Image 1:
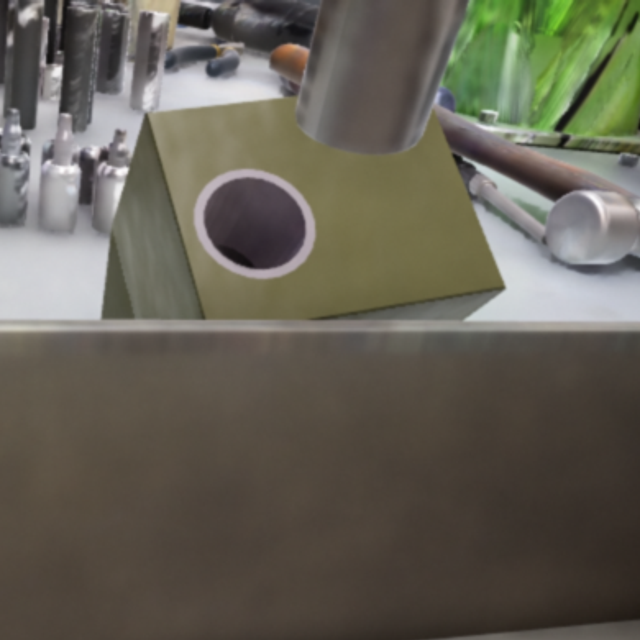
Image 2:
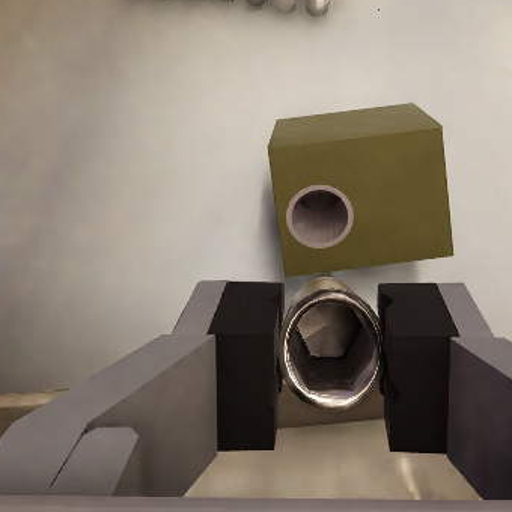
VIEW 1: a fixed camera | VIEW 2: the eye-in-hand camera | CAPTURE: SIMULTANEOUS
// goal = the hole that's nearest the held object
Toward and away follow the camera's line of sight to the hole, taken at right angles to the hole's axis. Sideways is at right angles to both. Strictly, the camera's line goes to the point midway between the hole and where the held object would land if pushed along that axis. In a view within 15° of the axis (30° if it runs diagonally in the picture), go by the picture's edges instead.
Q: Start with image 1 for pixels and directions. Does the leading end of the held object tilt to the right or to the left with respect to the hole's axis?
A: Right
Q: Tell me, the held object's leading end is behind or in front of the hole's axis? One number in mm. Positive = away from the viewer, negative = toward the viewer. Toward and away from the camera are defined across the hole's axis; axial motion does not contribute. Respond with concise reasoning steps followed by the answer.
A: Image 1: leading end at [356, 126], hole at [255, 222]
Image 2: leading end at [324, 312], hole at [319, 216]
Let g be the gap along the axis, d the offset away from image 1's camera, and s the offset to the right in image 1
s ≈ 5.2 mm
In image 1 it looks 17.9 mm out along the axis: 0.55 g + 0.83 d - 0.02 s = 17.9
In image 2 it looks 23.6 mm out along the axis: 0.39 g - 0.69 d + 0.6 s = 23.6
Solving: g = 41.8 mm, d = -6.0 mm
=> -6.0
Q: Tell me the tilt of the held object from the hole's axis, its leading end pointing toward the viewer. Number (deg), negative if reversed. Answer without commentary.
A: 22
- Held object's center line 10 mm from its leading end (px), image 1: [377, 55]
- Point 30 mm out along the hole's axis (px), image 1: [313, 126]
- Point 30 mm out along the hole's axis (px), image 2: [322, 261]
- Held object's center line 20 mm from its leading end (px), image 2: [326, 323]
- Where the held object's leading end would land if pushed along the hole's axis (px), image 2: [320, 238]
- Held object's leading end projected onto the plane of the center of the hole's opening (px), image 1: [264, 261]
